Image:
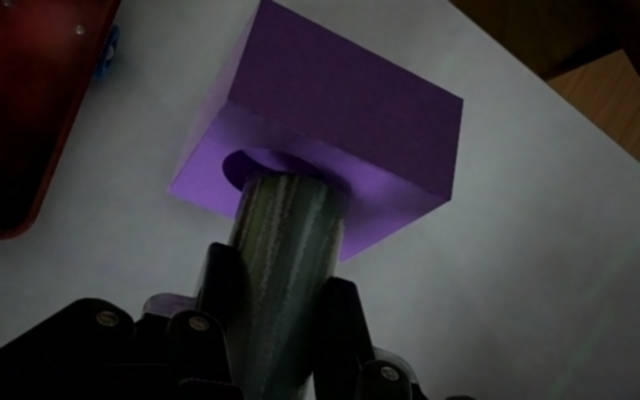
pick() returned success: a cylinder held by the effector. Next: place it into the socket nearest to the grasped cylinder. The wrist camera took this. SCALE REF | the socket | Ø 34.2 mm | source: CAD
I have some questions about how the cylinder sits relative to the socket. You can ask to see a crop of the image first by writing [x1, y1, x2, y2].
[110, 10, 500, 400]
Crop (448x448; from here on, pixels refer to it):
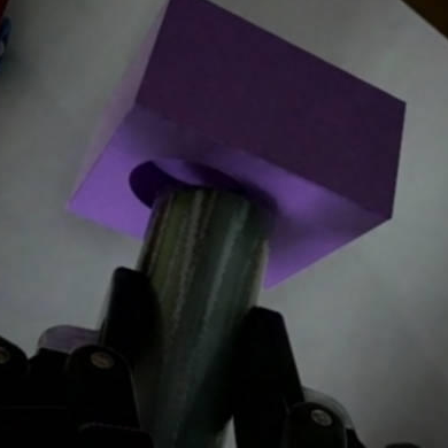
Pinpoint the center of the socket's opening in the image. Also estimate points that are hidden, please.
(191, 195)
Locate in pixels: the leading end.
(216, 210)
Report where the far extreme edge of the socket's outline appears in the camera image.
(185, 223)
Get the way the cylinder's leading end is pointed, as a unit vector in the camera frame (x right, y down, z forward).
[0.23, -0.91, 0.34]
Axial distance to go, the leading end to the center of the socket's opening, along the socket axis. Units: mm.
2.7 mm
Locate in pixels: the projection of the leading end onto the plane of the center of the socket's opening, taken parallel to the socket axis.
(218, 201)
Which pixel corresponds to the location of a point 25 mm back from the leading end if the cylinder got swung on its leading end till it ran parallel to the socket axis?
(193, 296)
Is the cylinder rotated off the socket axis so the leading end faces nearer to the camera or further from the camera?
nearer
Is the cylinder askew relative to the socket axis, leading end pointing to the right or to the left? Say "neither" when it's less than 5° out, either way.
neither
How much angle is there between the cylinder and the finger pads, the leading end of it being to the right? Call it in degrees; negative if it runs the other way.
0
